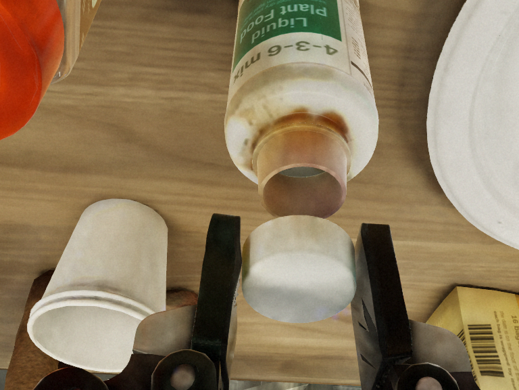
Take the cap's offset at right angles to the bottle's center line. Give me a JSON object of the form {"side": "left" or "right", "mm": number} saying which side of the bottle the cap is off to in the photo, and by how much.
{"side": "left", "mm": 1}

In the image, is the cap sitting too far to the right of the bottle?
No

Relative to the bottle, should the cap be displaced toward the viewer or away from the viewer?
Toward the viewer

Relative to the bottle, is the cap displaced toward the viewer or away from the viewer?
Away from the viewer

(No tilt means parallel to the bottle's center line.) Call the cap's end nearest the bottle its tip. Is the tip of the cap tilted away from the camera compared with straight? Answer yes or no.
yes

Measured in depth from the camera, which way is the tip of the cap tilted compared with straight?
Away from the camera
